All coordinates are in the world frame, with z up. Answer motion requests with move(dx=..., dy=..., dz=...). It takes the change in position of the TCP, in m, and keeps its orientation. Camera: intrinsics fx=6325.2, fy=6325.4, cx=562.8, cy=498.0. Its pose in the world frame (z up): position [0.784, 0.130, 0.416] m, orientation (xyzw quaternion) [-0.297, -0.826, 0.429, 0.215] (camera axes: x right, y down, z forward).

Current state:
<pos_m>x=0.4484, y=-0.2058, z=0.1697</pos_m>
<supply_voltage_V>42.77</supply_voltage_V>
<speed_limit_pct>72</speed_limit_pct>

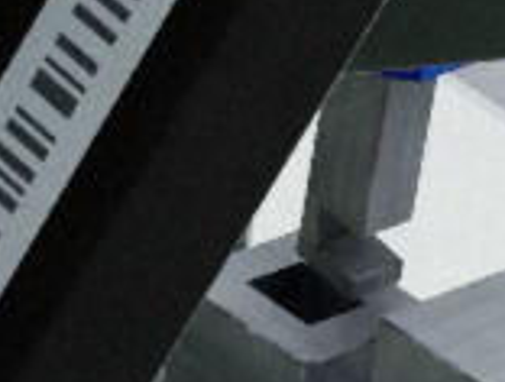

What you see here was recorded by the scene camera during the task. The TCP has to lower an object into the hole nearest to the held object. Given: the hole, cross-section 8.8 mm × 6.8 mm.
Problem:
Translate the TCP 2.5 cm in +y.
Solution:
move(dx=0.0000, dy=0.0250, dz=0.0000)

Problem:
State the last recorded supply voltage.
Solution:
42.77 V

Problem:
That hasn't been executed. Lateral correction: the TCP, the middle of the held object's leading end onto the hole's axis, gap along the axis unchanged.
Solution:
move(dx=0.0023, dy=-0.0025, dz=0.0000)
